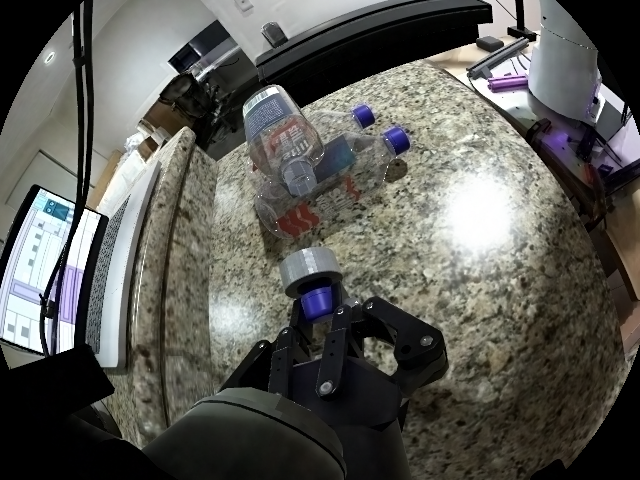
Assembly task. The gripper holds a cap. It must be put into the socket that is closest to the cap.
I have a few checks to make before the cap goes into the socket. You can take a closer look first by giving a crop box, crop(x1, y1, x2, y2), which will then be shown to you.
crop(270, 250, 370, 350)
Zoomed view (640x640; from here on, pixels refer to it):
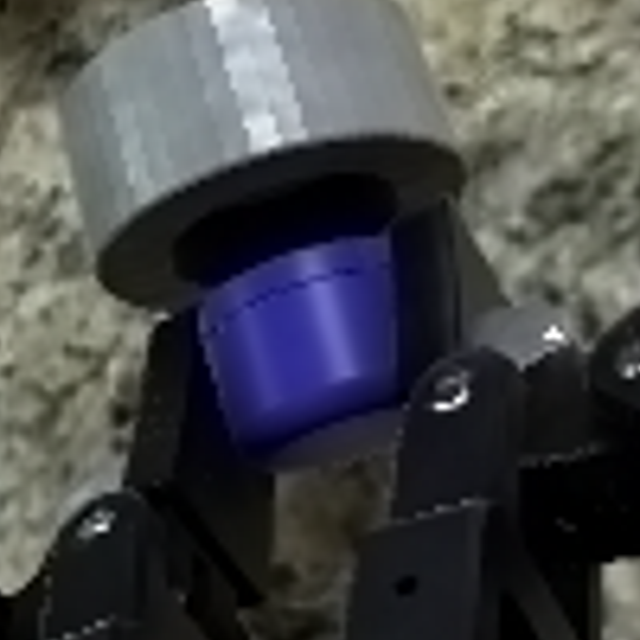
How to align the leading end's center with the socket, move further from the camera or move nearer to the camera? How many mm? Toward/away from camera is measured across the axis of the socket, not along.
Can't tell exactly from this view: somewhere between 1.0 mm further and 11.0 mm further. A closer look or another angle would help.
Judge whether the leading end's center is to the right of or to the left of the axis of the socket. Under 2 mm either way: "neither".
neither
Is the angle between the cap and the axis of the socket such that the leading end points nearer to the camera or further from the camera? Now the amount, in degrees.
0.2° nearer
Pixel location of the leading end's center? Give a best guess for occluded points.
[308, 289]
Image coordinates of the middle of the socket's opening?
[285, 233]
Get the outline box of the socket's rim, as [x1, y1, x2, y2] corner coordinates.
[166, 173, 402, 286]
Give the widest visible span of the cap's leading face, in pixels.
230
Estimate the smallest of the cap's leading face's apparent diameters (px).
77
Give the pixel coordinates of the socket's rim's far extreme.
[298, 273]
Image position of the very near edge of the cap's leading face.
[296, 249]
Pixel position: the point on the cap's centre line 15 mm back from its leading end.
[343, 397]
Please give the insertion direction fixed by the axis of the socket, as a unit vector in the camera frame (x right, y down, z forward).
[-0.29, -0.79, 0.54]
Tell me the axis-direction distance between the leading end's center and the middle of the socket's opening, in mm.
9.5
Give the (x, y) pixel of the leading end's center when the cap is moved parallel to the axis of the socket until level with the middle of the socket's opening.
[287, 223]
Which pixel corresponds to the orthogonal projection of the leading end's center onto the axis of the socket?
[305, 298]
